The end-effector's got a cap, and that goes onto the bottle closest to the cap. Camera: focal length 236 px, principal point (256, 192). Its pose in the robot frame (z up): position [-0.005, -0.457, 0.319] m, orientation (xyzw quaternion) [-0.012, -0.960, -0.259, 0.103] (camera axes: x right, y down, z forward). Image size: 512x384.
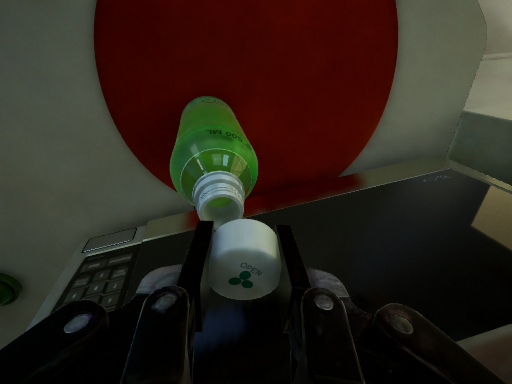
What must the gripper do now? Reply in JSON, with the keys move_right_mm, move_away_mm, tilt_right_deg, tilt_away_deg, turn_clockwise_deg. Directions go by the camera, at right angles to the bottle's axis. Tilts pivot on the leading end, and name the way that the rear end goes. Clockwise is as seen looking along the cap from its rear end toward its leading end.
{"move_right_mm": -8.1, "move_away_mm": 3.3, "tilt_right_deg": 10, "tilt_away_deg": 2, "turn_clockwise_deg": 0}
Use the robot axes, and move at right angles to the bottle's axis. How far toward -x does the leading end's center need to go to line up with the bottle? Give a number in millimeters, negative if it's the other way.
-8
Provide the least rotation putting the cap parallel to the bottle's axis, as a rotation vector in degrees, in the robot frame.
[0, -10, 0]
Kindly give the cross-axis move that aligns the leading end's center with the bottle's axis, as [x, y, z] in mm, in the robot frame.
[7.6, 4.3, 0.0]
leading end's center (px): (244, 244)
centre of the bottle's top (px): (221, 213)
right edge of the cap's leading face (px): (278, 241)
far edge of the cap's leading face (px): (248, 268)
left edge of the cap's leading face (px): (210, 248)
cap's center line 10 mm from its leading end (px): (244, 262)
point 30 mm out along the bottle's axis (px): (227, 251)
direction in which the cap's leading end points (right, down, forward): [-0.03, -0.50, 0.87]
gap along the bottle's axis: 32 mm
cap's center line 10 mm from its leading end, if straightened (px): (248, 261)
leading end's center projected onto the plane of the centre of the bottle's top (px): (235, 205)
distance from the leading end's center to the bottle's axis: 9 mm
